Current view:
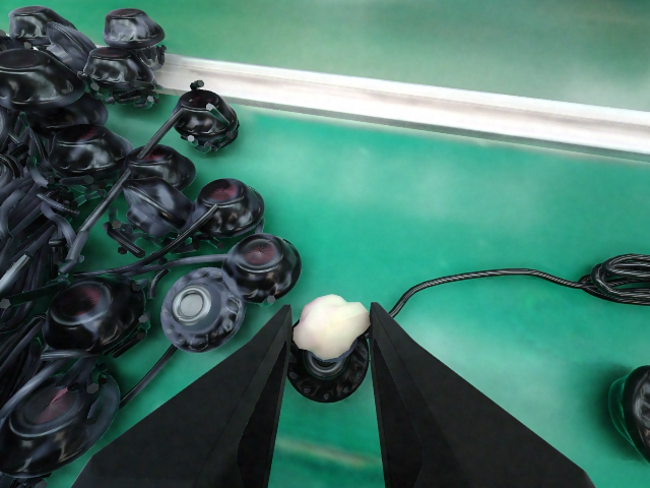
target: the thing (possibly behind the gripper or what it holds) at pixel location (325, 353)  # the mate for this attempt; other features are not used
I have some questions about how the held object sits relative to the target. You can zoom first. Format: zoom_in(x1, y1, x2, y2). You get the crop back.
zoom_in(250, 250, 410, 410)
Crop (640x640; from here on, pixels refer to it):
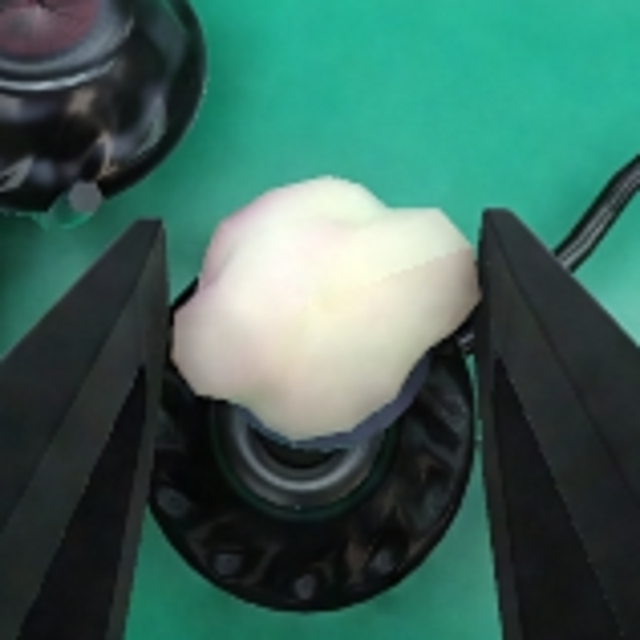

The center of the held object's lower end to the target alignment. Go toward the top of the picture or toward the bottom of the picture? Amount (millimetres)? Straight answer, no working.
down, 9.1 mm

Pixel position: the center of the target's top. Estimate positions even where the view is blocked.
(301, 415)

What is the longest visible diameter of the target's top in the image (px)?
188 px

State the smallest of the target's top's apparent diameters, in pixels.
171 px

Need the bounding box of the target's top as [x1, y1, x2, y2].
[215, 324, 387, 511]

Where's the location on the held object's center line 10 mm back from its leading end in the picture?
(319, 317)

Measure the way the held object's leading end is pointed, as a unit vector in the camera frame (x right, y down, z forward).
[0.02, 0.38, 0.93]

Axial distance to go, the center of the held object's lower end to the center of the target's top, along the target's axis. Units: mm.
Unclear when looking along the axis: about 0 to 5 mm. A look from the side would settle it.

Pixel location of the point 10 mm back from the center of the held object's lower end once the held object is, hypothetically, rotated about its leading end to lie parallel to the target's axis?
(319, 317)

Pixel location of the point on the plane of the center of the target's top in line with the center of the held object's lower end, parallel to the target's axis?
(319, 326)
